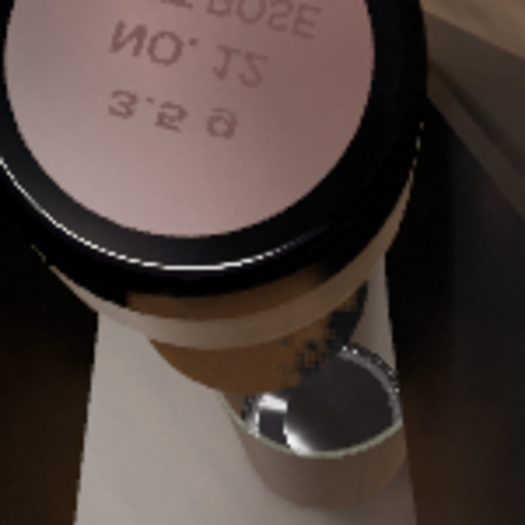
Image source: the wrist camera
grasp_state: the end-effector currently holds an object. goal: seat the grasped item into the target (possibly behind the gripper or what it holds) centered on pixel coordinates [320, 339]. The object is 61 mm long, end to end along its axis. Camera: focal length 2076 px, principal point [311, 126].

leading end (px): [249, 276]
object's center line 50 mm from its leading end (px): [205, 113]
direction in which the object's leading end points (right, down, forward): [0.01, 0.21, 0.98]
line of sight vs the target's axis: 9.1 deg
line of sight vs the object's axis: 8.4 deg

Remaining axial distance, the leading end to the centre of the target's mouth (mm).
Unclear when looking along the axis: about 18 to 35 mm. A side view would help.
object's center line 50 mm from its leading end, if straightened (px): [199, 62]
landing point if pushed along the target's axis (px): [265, 343]

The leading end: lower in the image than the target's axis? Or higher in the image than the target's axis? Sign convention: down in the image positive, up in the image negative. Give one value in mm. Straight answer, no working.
0.3

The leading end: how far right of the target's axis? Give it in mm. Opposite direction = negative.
-4.4

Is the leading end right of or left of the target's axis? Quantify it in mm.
left, 4.4 mm

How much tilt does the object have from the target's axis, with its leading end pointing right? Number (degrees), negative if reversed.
-0.4

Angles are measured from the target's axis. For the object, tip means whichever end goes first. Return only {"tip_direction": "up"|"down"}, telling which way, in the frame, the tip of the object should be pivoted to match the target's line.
{"tip_direction": "down"}

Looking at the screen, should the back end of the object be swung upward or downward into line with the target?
upward
